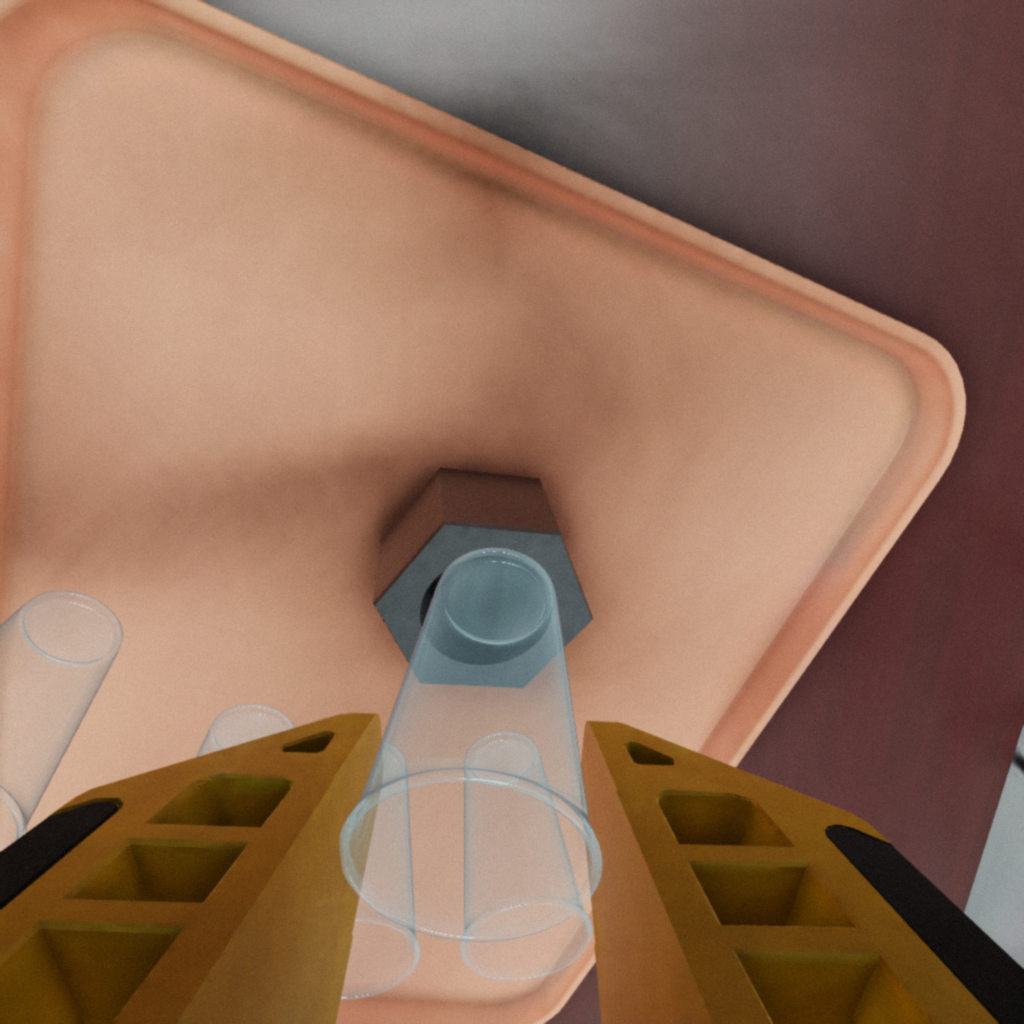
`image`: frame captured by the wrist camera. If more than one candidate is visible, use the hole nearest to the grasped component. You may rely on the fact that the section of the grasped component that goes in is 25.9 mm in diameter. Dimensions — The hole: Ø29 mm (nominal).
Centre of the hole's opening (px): [487, 613]
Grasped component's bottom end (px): [496, 598]
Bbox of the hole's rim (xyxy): [419, 555, 552, 665]
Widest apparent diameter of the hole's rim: 134 px
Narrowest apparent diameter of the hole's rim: 108 px
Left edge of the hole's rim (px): [420, 624]
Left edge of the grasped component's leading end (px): [436, 602]
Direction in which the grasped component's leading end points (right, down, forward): [0.04, -0.47, 0.88]
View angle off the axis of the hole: 37 deg
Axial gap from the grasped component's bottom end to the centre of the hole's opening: 0.0105 m
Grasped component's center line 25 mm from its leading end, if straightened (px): [512, 688]
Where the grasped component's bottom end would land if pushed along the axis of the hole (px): [491, 569]
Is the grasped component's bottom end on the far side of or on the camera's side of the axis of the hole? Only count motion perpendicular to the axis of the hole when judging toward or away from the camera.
Camera's side
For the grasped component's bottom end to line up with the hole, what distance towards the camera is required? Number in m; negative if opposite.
-0.0110
